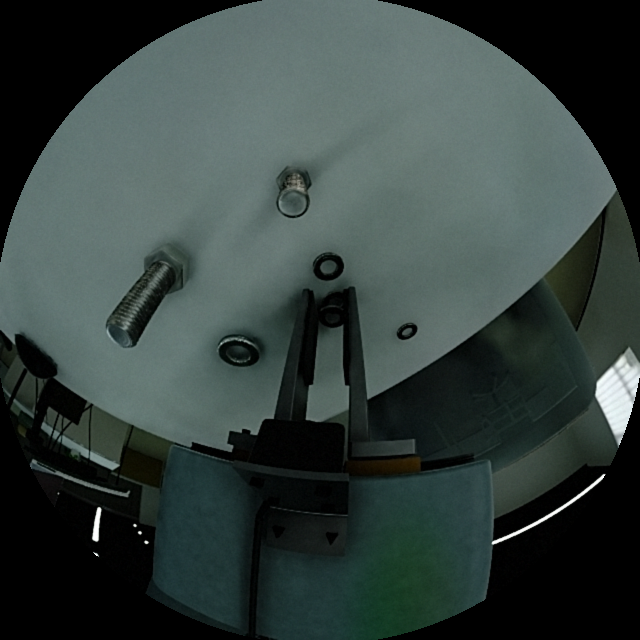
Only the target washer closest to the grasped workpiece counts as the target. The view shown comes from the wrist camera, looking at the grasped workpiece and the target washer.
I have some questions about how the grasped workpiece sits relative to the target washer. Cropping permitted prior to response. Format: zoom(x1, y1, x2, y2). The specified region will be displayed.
zoom(290, 240, 390, 340)
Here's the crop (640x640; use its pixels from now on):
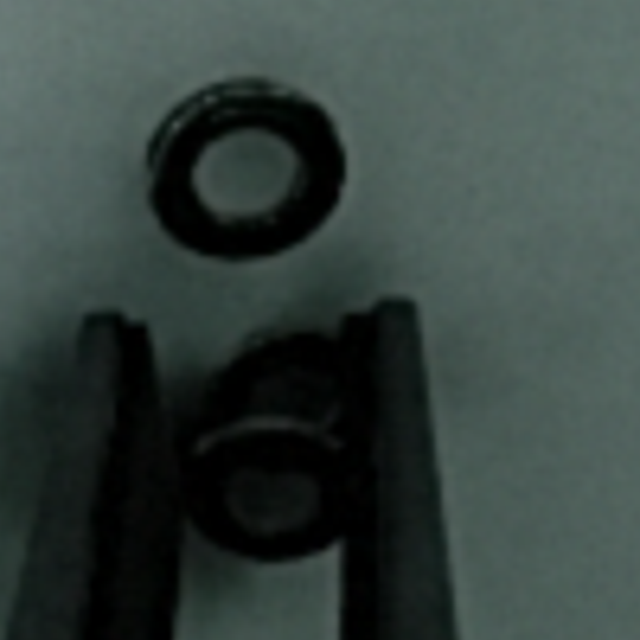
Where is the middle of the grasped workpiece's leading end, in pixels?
[271, 486]
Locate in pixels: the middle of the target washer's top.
[294, 405]
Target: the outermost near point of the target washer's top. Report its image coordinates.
[278, 334]
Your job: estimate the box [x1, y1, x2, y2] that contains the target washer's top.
[204, 331, 381, 474]
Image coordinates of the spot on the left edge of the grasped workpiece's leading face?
[185, 495]
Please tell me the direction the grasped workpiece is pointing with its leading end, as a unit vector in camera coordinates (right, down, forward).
[0.09, -0.66, 0.74]
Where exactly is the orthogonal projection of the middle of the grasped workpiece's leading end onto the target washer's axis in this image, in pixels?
[301, 430]
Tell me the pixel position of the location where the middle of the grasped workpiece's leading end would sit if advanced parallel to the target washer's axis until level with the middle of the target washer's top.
[266, 460]
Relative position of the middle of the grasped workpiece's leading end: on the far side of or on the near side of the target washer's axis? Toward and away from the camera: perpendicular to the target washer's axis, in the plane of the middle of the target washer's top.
Far side
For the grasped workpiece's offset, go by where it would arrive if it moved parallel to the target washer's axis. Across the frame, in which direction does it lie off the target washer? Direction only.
left
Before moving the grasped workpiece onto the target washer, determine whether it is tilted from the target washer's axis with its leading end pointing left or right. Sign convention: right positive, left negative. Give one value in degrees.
11
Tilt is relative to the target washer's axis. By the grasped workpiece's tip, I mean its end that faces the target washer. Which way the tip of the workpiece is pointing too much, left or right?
It points too much to the right.
